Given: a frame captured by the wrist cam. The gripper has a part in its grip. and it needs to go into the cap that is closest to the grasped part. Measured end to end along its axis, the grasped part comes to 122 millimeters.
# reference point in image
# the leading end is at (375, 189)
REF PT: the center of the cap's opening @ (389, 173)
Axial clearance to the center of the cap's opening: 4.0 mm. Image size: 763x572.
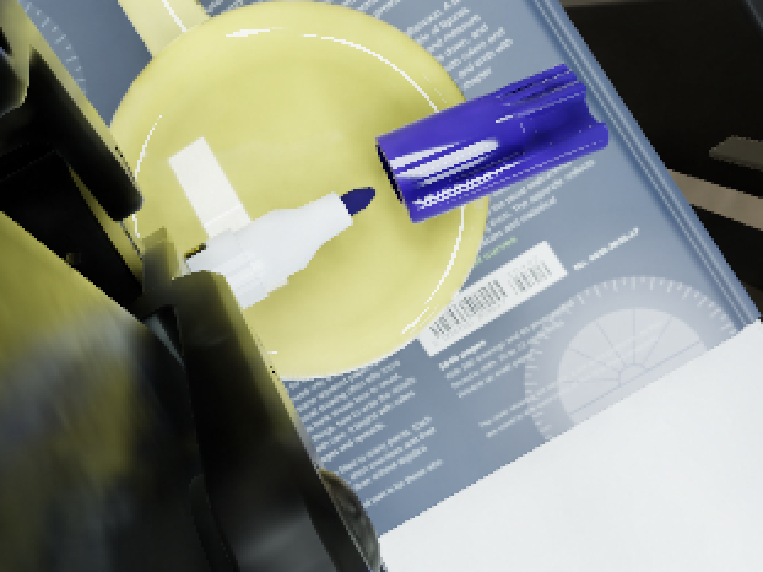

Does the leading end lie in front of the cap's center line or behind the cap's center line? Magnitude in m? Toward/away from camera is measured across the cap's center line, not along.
Can't tell exactly from this view: probably between 0.0170 m in front and 0.0050 m behind. I'd look again from closer, or from another side.

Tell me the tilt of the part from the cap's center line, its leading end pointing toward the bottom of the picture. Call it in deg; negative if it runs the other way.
-7.6
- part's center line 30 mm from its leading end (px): (241, 264)
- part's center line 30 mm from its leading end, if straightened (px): (234, 245)
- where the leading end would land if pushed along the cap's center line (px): (395, 181)
